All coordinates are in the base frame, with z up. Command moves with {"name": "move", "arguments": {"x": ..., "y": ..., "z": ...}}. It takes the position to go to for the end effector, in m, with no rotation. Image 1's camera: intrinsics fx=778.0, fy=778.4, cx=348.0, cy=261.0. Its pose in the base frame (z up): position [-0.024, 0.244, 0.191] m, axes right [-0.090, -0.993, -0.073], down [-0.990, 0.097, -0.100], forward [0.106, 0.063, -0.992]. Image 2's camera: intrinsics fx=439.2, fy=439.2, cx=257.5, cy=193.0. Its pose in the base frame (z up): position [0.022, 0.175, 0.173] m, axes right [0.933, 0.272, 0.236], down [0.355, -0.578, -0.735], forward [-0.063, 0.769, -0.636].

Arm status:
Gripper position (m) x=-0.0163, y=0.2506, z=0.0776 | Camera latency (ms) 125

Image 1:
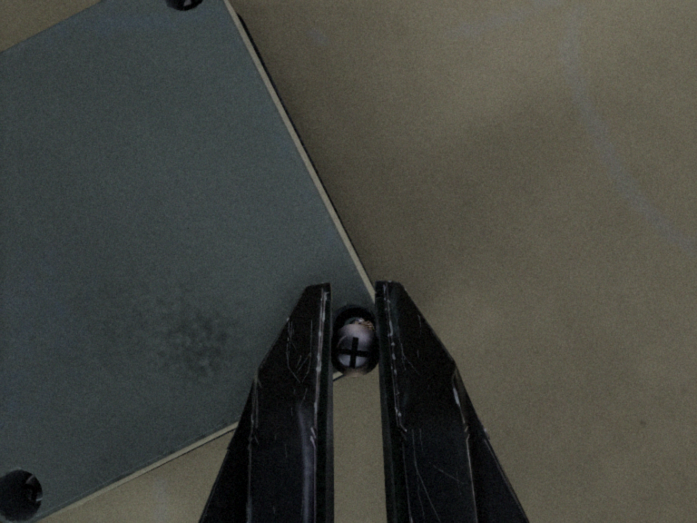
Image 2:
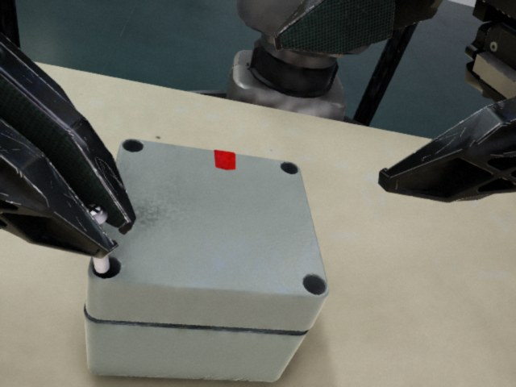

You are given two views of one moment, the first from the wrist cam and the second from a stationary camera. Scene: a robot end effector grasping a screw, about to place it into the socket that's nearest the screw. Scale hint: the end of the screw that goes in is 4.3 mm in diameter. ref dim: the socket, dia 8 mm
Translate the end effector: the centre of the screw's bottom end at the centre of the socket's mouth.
{"name": "move", "arguments": {"x": -0.0160, "y": 0.2523, "z": 0.0769}}
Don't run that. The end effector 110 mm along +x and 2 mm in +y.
{"name": "move", "arguments": {"x": 0.0937, "y": 0.2526, "z": 0.0776}}
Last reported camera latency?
125 ms
